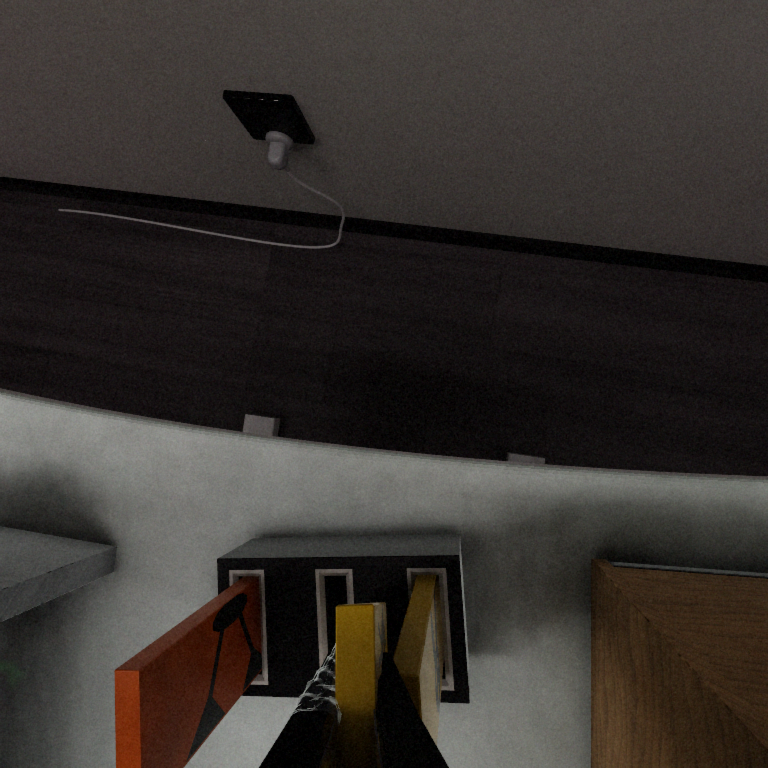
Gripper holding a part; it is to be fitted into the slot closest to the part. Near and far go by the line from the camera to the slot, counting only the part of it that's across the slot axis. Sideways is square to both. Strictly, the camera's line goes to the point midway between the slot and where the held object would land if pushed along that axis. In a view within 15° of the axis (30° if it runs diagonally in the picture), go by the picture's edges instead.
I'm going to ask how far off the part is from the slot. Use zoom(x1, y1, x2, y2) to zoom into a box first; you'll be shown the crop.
zoom(220, 368, 620, 768)
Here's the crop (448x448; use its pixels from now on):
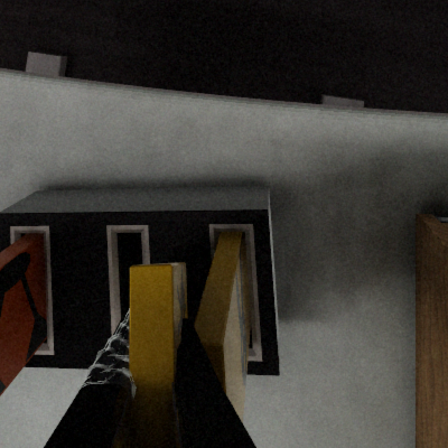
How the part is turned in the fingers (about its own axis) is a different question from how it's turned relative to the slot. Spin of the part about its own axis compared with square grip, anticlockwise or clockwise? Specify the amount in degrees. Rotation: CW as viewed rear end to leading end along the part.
Anticlockwise, 1 degree
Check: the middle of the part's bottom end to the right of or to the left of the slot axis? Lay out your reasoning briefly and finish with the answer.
Leading end at (176, 324), slot at (130, 290)
Gap along the axis ≈ 7.5 mm
Pushed straight in, it lands at (180, 312)
Its miss has a component of 54.8 px to the right
Scale that way ≈ 3.17 px/mm
Offset = 54.8 / 3.17 = 17.3 mm
Final answer: Right
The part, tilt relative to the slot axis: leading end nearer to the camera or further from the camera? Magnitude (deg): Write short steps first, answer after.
If it were straight, the part would be seen about 27° from end-on
It's seen about 6° from end-on
Its rear end leans 27 - 6 = 21° nearer to the camera, so its leading end points further from the camera
Final answer: Further, 21 degrees
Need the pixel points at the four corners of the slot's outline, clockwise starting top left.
(111, 231), (142, 230), (149, 351), (118, 351)
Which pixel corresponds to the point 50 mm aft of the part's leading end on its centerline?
(167, 348)
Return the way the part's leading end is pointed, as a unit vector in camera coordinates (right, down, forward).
[0.03, 0.41, 0.91]
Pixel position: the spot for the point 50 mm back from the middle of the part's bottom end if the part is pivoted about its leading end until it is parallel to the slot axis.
(135, 439)
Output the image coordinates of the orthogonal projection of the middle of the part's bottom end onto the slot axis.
(124, 301)
